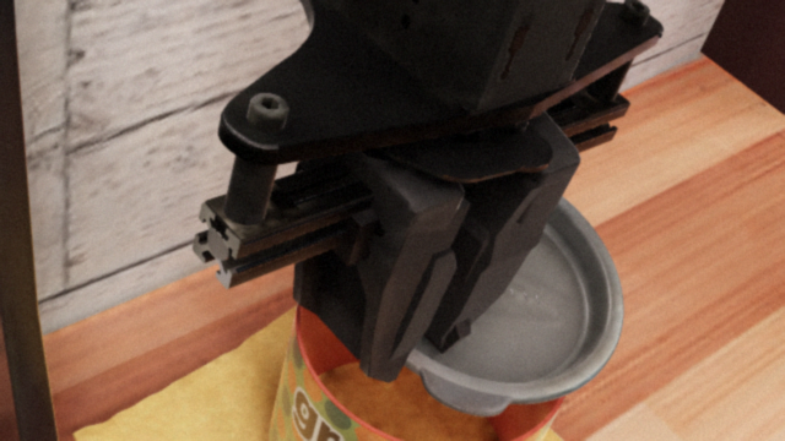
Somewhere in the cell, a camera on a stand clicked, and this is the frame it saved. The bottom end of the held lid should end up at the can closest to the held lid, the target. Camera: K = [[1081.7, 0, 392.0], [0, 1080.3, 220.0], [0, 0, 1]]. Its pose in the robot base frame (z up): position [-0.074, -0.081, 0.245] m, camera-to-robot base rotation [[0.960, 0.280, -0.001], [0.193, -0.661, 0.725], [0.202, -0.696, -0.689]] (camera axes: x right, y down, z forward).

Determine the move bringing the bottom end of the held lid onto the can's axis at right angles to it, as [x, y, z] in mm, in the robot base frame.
[-4.4, -5.8, 0.0]
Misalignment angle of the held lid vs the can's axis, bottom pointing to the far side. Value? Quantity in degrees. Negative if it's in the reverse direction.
3
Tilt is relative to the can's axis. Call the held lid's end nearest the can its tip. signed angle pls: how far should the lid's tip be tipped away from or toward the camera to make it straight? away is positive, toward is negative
-3°
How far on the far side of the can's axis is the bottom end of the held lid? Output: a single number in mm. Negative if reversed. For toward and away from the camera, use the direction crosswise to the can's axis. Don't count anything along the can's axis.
6
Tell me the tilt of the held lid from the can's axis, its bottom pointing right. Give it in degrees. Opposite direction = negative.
-7
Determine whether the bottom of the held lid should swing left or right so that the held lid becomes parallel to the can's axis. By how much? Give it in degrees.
Right, 7°
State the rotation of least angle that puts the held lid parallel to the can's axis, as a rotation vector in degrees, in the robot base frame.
[-4, -7, 0]
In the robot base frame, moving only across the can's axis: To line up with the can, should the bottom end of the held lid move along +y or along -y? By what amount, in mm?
-y, 6 mm
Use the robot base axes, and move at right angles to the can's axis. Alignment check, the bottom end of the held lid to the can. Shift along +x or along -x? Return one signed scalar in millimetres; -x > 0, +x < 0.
4
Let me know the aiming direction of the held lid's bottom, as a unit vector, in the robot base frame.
[-0.12, 0.07, -0.99]
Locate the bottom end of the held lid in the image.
[473, 282]
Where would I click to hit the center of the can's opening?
[436, 332]
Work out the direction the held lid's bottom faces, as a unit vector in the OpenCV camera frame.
[-0.30, 0.61, 0.73]
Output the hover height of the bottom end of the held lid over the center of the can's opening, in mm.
13 mm
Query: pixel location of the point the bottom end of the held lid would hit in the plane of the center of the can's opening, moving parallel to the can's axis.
[458, 319]
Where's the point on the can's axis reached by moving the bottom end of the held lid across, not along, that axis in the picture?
[449, 295]
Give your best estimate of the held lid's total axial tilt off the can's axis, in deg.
8°
